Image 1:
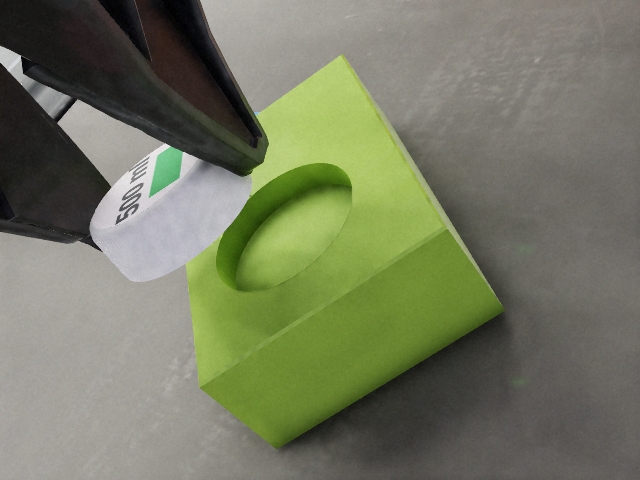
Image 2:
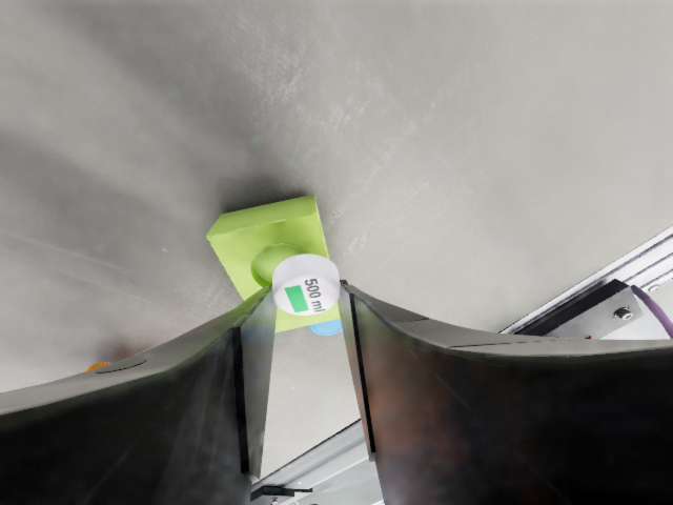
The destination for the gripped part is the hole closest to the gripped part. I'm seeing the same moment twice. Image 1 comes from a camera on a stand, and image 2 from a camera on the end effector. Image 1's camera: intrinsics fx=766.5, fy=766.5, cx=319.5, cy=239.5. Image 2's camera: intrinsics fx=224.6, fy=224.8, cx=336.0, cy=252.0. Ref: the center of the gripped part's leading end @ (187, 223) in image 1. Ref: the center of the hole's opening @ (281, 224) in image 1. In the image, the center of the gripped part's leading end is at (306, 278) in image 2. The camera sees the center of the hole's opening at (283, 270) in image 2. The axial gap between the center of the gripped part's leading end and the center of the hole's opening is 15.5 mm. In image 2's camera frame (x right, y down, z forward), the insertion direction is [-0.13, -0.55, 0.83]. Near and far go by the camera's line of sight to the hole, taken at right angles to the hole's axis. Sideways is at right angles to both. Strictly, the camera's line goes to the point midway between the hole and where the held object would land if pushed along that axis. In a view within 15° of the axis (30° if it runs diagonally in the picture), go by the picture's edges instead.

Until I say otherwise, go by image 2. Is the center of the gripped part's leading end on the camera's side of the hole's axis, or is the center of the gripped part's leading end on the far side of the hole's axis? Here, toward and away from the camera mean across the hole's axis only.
camera's side
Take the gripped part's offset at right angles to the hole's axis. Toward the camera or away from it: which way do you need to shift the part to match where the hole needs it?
Away
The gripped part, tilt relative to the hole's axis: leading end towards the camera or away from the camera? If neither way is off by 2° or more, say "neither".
towards
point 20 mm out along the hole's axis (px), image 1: (226, 162)
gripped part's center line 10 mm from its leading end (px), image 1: (156, 187)
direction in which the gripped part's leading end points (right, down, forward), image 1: [0.54, 0.70, 0.47]
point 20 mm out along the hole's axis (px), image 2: (281, 295)
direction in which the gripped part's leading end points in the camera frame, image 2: [-0.13, -0.66, 0.74]
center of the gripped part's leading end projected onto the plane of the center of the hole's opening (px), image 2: (305, 260)
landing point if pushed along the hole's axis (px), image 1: (232, 267)
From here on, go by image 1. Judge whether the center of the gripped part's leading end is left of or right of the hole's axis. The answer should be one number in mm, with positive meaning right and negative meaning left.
-14.2
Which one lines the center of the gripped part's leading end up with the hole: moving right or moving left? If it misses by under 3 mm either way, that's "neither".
right
